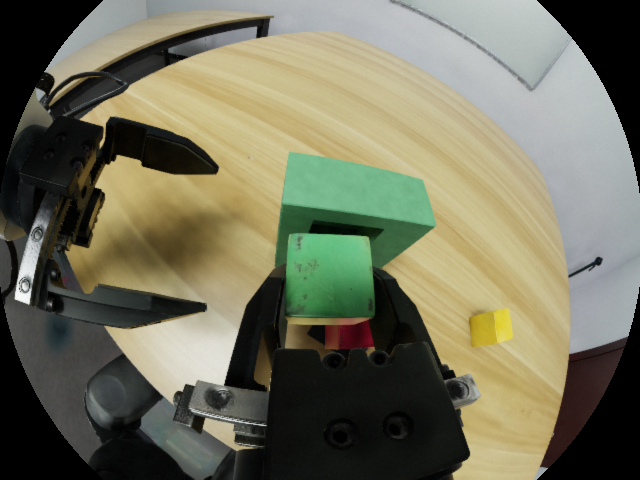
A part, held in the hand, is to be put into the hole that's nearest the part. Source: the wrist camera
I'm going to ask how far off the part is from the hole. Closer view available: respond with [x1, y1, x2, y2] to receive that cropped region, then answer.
[210, 160, 430, 380]
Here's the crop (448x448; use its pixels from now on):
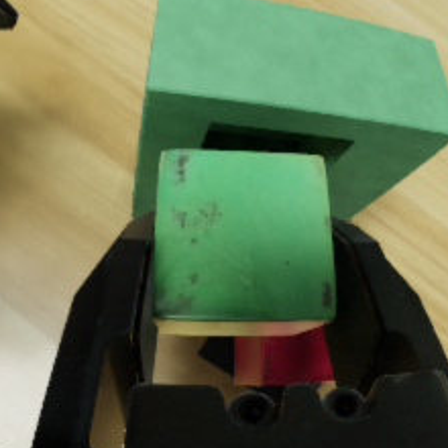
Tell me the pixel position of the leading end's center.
(235, 183)
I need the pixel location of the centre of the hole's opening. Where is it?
(264, 165)
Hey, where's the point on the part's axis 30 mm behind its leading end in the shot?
(236, 293)
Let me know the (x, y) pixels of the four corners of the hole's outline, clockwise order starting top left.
(210, 121), (357, 140), (302, 196), (186, 185)
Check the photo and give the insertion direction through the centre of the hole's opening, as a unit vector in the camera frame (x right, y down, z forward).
[0.00, -0.90, 0.44]
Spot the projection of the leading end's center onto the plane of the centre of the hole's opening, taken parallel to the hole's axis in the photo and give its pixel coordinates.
(234, 138)
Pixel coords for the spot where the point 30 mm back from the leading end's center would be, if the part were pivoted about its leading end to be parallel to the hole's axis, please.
(235, 293)
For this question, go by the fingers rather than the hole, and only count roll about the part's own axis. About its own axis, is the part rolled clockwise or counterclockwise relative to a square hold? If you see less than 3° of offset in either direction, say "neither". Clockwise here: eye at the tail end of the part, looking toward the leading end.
neither
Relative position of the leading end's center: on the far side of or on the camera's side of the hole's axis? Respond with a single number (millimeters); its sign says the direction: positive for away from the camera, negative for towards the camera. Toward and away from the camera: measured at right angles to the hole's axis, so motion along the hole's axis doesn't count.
-17.9
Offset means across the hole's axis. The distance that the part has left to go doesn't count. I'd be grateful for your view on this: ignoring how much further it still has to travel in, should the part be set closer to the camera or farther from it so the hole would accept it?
farther
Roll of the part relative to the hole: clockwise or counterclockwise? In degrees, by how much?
Counterclockwise, 8°
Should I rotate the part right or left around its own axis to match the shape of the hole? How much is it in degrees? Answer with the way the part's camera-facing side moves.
Right, 8°
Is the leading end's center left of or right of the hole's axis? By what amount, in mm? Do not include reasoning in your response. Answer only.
Left, 8.8 mm
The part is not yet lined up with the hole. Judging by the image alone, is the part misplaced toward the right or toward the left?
Toward the left
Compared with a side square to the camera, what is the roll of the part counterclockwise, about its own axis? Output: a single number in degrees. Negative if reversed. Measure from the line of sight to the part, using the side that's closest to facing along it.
-7
